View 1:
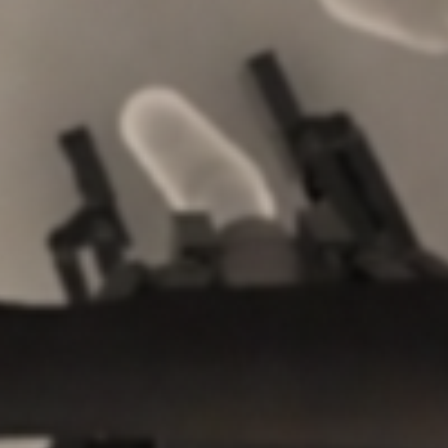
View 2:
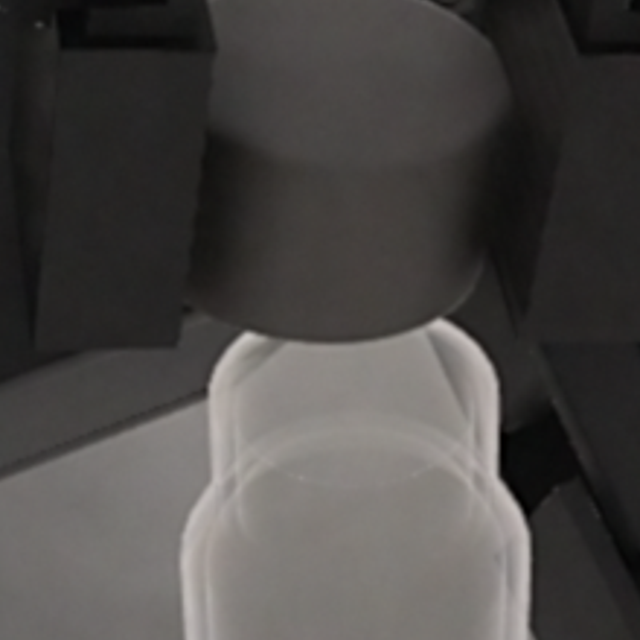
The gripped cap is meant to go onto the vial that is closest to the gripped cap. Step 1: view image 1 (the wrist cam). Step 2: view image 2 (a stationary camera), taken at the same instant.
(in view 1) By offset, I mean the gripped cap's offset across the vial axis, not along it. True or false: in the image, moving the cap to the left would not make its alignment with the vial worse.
True
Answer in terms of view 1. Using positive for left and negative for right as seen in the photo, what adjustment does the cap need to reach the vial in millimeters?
+1 mm
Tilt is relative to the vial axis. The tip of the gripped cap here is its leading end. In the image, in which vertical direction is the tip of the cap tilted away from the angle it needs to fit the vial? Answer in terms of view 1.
Up
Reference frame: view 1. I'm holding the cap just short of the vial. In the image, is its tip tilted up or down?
Up
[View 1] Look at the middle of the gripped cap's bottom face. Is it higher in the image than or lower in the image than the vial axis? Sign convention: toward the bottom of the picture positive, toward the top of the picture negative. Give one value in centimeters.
+0.8
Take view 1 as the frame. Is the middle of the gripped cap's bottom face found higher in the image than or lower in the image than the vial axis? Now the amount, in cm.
0.8 cm lower
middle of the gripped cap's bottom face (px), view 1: (248, 256)
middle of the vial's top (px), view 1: (240, 216)
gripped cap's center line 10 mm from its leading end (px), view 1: (256, 277)
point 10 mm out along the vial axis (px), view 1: (255, 233)
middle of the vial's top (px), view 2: (354, 374)
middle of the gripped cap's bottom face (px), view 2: (310, 243)
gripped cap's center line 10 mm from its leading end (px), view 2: (330, 97)
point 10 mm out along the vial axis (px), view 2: (354, 236)
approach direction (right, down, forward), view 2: [-0.03, 0.81, 0.59]
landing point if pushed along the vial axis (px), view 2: (311, 282)
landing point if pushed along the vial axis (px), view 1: (243, 251)
